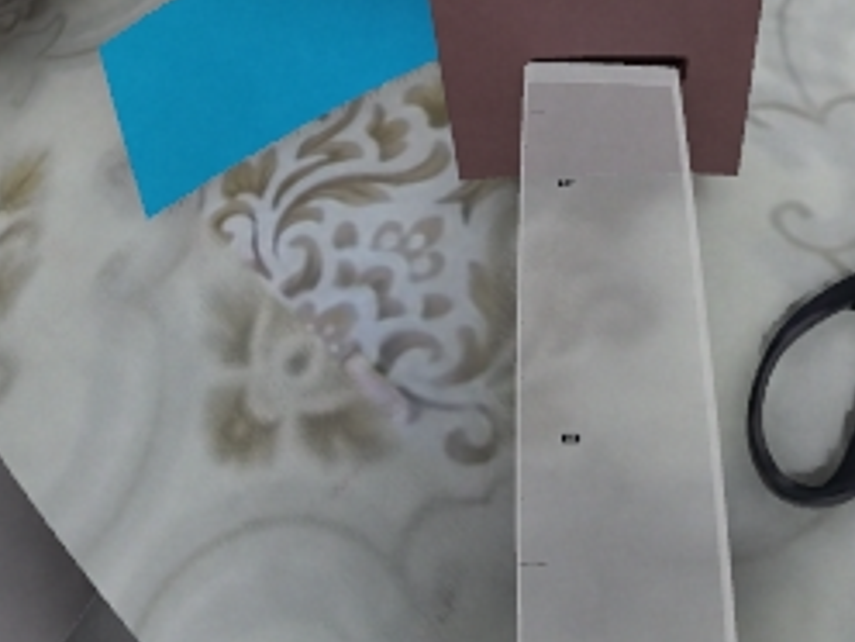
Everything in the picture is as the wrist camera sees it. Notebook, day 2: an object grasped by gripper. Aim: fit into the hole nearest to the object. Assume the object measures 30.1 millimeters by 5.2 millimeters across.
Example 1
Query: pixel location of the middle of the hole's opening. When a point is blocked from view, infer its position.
x=610, y=68

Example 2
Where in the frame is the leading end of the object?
x=600, y=72

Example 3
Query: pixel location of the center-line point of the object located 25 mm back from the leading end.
x=604, y=153

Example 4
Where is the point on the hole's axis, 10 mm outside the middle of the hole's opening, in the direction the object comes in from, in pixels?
x=610, y=92

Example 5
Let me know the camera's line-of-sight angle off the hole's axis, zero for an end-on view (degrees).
30

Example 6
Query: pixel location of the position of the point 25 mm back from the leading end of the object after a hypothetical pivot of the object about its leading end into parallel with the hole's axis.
x=600, y=139

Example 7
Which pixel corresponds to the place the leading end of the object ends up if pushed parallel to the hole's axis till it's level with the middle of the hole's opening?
x=600, y=68

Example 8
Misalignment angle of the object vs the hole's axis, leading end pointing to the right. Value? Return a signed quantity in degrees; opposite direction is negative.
-1

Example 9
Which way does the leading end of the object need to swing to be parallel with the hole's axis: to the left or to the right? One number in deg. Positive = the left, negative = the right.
-1

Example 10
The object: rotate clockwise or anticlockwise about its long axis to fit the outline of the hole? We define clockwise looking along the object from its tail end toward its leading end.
anticlockwise

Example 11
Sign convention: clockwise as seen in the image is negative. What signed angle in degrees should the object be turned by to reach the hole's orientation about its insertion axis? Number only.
5

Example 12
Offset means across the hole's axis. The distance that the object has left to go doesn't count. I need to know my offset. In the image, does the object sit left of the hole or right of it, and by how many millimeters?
Left of it, 1.9 mm

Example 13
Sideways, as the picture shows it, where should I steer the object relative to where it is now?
Further right

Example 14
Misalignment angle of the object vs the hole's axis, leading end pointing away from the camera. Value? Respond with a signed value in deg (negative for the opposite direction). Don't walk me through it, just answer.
-8

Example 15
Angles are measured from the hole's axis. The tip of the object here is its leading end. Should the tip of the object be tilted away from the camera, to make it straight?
Yes
